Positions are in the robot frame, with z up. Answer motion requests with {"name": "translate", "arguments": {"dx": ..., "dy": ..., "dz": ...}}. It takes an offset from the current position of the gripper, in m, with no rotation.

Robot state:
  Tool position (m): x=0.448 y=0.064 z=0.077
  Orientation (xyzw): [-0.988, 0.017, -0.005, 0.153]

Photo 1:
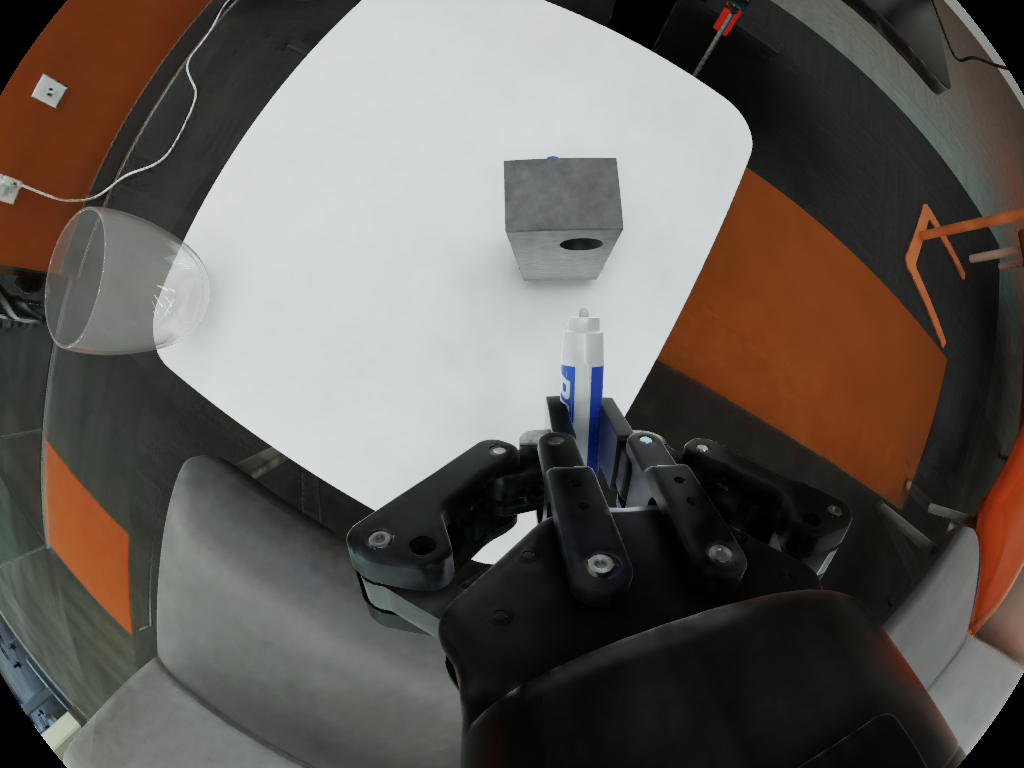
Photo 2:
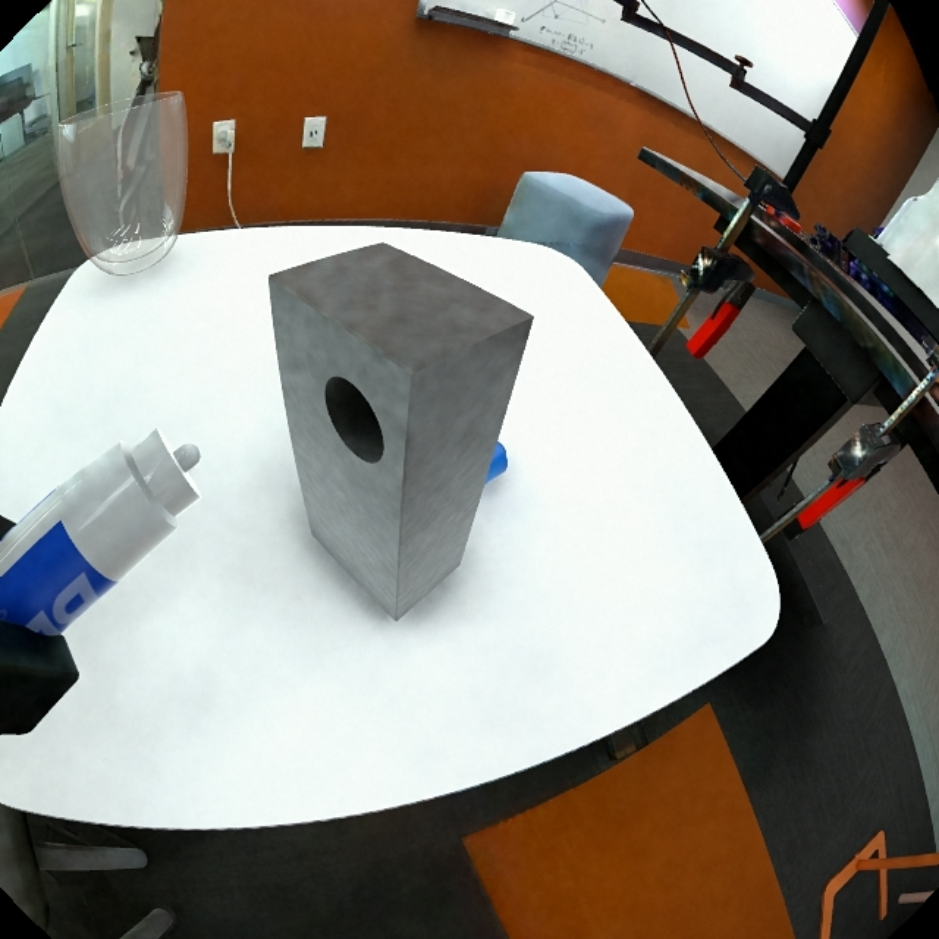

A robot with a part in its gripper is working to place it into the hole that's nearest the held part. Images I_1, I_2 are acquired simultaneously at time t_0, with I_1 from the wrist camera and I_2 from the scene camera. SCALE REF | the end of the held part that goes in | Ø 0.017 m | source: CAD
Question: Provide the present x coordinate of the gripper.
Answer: 0.448 m
